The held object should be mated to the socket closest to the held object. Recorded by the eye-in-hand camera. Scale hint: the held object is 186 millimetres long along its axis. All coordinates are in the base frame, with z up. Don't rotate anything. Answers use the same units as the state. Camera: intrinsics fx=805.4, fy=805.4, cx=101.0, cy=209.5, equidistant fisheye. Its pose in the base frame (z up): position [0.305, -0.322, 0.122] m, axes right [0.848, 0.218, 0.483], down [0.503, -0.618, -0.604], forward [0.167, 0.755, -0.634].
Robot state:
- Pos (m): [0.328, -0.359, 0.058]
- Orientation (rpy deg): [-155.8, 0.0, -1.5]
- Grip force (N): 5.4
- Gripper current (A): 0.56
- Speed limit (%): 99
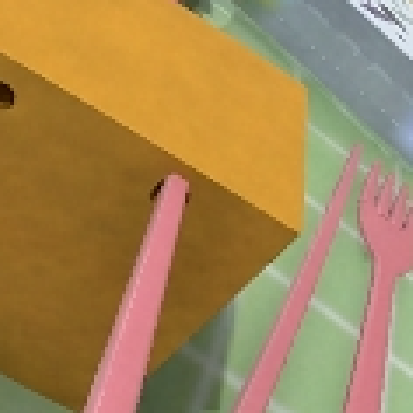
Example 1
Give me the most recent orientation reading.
[-155.8, 0.0, -1.5]

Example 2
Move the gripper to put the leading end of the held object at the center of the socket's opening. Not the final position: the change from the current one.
[0.001, 0.000, -0.003]

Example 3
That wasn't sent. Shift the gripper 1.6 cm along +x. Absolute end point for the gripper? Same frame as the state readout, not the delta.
[0.344, -0.359, 0.058]
